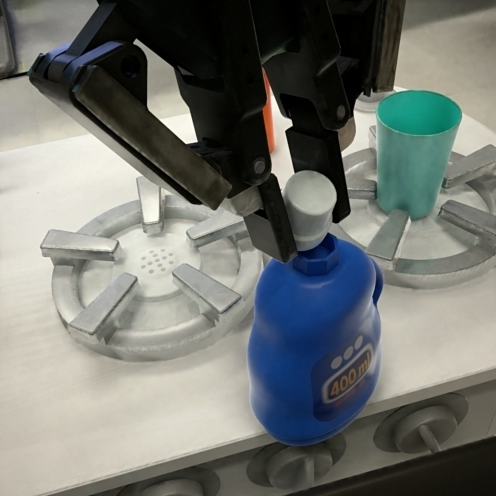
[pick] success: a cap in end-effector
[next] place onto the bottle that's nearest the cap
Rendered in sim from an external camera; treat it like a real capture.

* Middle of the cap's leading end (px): [295, 223]
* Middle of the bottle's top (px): [314, 244]
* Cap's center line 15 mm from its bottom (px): [305, 203]
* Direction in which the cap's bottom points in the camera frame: [-0.19, 0.46, 0.87]
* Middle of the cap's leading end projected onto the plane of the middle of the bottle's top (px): [296, 237]

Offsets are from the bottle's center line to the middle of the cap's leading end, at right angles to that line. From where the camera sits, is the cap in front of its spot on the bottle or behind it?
behind

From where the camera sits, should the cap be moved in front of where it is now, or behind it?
in front

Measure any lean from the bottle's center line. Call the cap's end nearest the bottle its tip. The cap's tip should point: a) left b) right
b

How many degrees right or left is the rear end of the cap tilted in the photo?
16° right.

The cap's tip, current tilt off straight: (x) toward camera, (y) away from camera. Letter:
y

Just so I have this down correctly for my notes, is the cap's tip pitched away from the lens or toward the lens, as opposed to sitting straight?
Away
